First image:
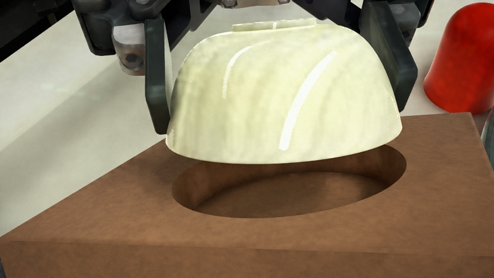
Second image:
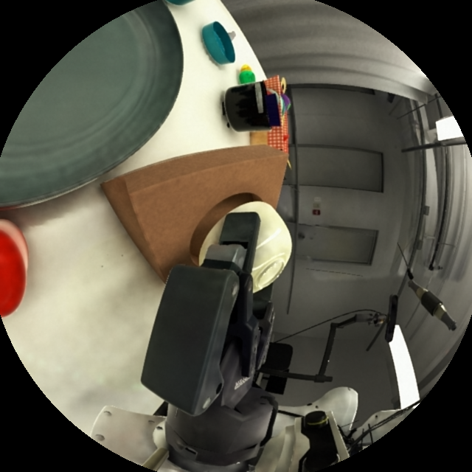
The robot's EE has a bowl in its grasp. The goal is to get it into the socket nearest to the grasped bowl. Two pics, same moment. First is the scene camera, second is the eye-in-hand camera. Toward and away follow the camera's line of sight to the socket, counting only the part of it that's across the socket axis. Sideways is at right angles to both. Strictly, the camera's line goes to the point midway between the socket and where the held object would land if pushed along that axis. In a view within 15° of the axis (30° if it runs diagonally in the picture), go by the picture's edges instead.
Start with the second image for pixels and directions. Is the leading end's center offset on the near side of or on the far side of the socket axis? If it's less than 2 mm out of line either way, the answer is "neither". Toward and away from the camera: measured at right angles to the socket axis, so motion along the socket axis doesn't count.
neither

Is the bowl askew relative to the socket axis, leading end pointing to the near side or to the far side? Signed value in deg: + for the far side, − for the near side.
4

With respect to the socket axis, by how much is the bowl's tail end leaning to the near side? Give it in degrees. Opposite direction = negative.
4
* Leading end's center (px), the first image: (281, 130)
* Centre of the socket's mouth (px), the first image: (285, 169)
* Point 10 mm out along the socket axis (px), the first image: (281, 143)
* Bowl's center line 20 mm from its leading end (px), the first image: (277, 74)
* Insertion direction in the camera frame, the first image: [0.15, 0.96, 0.25]
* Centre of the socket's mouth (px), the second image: (231, 234)
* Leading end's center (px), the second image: (241, 244)
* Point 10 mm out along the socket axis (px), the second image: (238, 241)
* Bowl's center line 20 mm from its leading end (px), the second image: (256, 259)
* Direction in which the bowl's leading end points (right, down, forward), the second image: [-0.57, -0.57, 0.59]
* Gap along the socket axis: 14.7 mm
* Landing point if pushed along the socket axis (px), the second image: (231, 234)
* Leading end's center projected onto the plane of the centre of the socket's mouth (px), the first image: (286, 169)

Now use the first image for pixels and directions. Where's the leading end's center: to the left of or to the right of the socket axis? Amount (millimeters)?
0.4 mm right
